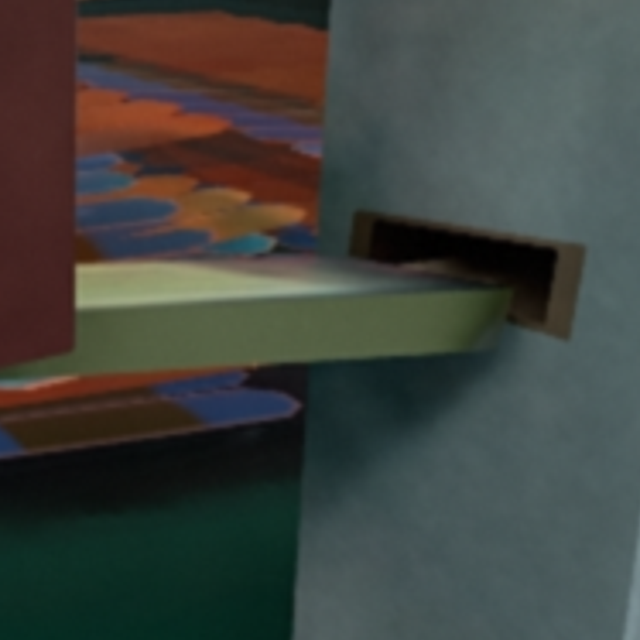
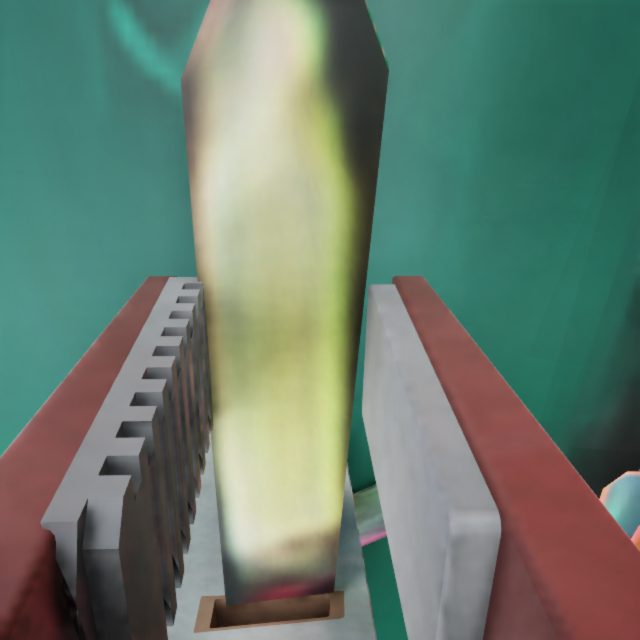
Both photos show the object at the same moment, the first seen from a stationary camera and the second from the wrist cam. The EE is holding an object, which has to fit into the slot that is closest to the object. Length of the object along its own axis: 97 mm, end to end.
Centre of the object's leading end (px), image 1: (421, 293)
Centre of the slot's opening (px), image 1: (454, 261)
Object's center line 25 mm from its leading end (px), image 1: (144, 305)
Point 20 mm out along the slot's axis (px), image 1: (233, 295)
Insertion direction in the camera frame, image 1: [0.90, -0.18, 0.40]
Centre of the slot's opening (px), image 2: (271, 610)
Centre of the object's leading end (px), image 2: (281, 590)
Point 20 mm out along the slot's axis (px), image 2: (270, 519)
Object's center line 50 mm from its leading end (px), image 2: (280, 342)
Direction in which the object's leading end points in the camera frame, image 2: [-0.03, 0.85, 0.53]
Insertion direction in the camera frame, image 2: [-0.02, 0.90, 0.44]
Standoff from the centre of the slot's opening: 1.5 mm
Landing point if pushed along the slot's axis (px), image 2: (281, 596)
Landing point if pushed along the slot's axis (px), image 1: (436, 291)
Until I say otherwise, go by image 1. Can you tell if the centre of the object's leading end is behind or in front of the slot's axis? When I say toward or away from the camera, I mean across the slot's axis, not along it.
Behind
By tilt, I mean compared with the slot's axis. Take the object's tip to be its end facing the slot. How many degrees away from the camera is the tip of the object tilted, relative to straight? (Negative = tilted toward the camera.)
1.8°
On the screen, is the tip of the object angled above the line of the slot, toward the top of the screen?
No
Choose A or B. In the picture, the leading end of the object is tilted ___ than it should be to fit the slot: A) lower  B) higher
A
